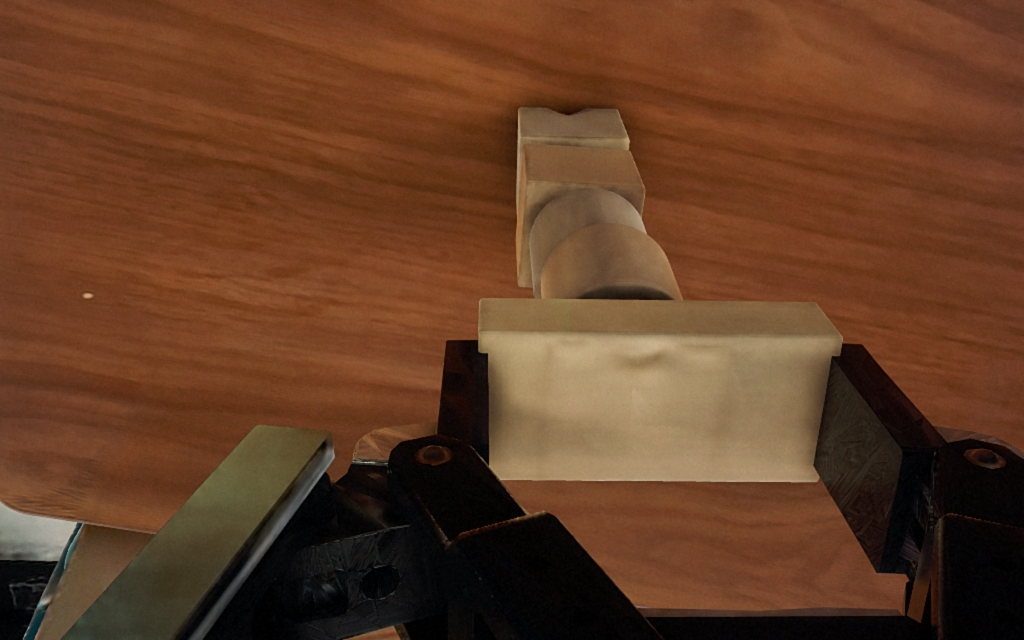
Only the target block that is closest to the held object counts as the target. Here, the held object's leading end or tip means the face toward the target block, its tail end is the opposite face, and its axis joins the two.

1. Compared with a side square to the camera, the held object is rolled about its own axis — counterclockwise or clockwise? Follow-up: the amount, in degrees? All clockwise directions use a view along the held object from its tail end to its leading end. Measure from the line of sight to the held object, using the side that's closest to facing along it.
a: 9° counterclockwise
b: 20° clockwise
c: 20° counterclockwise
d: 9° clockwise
b

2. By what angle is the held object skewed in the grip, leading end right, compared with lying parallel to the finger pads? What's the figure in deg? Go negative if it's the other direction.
0

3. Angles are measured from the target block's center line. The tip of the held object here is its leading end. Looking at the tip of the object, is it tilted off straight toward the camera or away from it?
Away

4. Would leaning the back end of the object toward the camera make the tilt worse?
Yes

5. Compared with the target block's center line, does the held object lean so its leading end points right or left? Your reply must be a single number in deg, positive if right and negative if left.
-1
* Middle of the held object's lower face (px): (642, 370)
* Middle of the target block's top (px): (621, 351)
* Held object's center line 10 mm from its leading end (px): (650, 396)
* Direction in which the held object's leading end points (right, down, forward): [-0.02, -0.40, 0.92]
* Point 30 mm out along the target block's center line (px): (642, 442)
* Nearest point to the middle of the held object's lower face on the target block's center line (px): (626, 373)
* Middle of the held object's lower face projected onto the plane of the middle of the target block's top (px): (636, 348)
